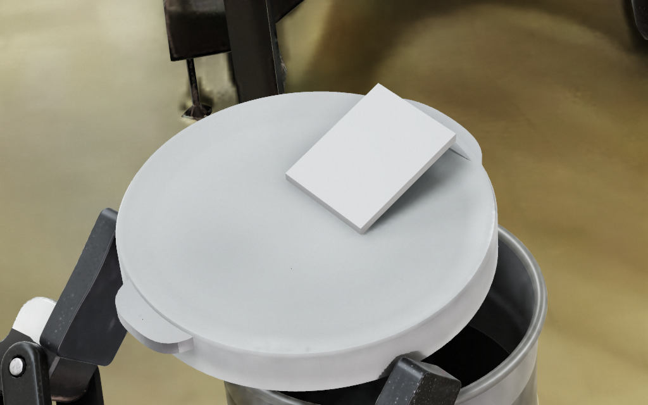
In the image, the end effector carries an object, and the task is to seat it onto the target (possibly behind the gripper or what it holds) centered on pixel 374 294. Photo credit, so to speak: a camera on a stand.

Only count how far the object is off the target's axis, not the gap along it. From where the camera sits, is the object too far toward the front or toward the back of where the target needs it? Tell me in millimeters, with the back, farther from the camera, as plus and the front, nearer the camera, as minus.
-5 mm

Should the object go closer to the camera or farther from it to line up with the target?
Farther

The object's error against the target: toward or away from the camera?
Toward

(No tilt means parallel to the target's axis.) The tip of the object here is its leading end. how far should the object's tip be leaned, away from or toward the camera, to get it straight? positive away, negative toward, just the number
-7°

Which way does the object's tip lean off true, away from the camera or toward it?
Away

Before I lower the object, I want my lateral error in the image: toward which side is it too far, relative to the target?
The left.

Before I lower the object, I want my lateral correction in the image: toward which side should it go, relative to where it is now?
The right.
